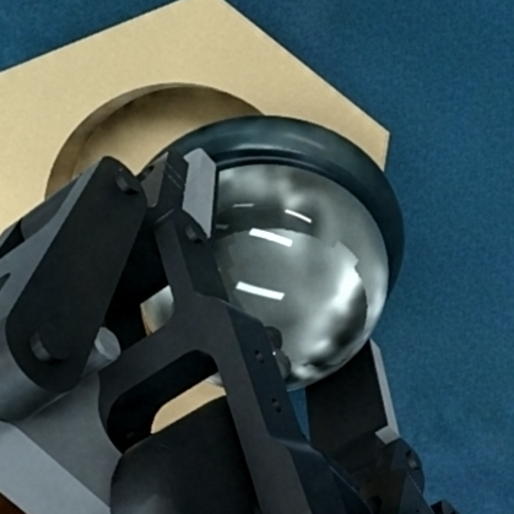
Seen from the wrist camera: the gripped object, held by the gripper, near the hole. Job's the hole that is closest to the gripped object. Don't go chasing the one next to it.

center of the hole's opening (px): [179, 217]
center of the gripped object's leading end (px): [262, 246]
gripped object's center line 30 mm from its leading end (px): [265, 309]
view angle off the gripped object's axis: 32°
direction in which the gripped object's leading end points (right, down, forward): [-0.07, -0.48, 0.88]
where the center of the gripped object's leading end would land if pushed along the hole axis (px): [262, 235]
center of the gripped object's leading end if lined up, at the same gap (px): [171, 227]
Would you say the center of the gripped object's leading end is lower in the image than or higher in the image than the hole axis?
lower
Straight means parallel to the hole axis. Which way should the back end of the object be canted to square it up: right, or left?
It should be canted left.
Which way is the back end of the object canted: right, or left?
It's canted right.
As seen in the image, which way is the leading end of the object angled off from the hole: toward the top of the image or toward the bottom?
top
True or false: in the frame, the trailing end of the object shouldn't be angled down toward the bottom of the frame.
True
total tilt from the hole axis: 22°
